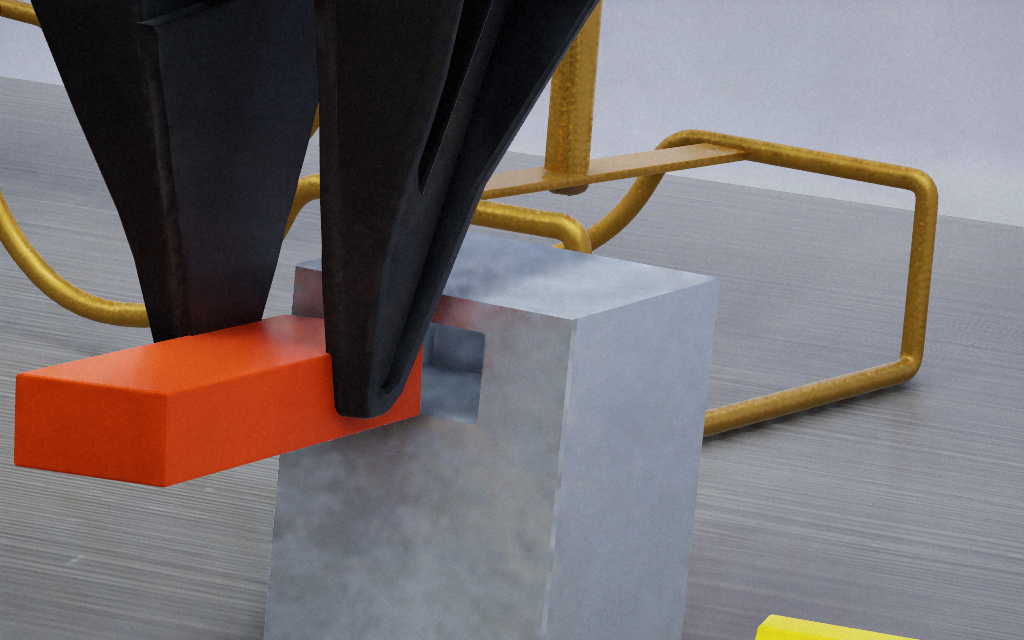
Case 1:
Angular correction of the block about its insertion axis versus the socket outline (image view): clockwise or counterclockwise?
clockwise
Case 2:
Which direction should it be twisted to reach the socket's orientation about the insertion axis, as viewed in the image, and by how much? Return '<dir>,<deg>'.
clockwise,4
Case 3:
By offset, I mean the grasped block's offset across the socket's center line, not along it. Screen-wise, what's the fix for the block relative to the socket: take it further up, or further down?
Take it further down on the screen.
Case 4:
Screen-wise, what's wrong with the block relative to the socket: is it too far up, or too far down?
It's too far up on the screen.
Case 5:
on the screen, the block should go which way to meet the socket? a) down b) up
a
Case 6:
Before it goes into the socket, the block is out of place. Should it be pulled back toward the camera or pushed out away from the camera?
Pulled back
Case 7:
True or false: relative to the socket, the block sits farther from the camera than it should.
True
